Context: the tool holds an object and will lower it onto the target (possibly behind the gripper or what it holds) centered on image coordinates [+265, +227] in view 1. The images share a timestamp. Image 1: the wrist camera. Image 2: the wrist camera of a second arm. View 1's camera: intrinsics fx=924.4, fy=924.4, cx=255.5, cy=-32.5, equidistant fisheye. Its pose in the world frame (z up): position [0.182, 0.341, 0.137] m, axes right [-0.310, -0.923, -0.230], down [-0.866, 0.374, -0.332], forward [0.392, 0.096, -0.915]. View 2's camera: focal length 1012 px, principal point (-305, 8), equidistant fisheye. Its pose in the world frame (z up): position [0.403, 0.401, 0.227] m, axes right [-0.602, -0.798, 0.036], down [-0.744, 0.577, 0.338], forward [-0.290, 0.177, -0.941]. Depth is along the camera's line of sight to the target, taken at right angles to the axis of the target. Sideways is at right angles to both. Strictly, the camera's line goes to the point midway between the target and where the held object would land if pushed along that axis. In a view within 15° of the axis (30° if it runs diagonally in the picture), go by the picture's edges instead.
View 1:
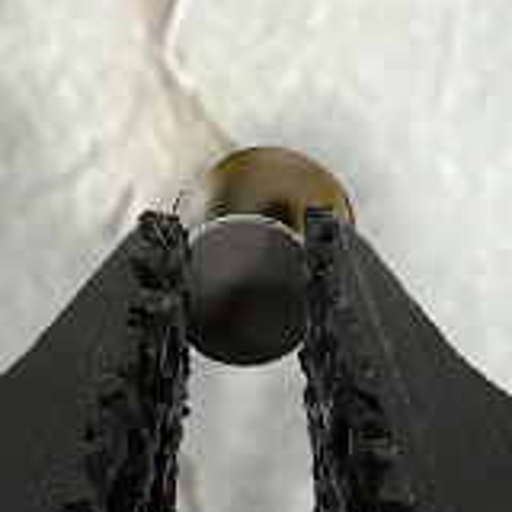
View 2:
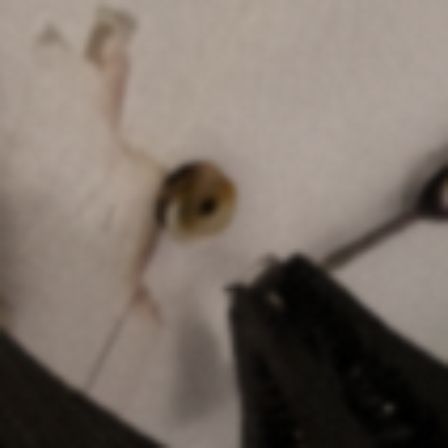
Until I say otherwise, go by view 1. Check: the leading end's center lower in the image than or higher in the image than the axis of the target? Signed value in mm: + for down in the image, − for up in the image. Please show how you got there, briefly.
Leading end at (245, 286), target at (265, 227)
Gap along the axis ≈ 25.0 mm
Pushed straight on, it lands at (288, 286)
Its miss has a component of 59.8 px down in the image
Scale that way ≈ 7.04 px/mm
Offset = 59.8 / 7.04 = 8.5 mm
=> 8.5

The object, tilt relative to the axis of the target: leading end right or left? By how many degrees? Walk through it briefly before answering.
Leading end at (245, 286)
10 mm back along its center line: (244, 310)
If it were straight, that would be at (221, 285)
The difference has a component of 21.2 px right
At about 9.45 px/mm, that's 21.2 / 9.45 = 2.2 mm
Its tail end leans asin(2.2 / 10) = 13° that way, so its leading end points left
=> left, 13°
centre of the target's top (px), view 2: (202, 211)
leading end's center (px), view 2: (254, 278)
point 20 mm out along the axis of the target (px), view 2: (235, 248)
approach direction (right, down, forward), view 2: [-0.04, -0.34, 0.94]
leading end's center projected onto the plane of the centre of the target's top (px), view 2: (214, 230)

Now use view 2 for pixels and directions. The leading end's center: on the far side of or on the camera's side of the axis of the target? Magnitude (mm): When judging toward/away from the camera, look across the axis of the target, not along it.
far side, 9.0 mm

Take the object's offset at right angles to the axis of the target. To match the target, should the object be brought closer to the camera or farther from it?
Closer
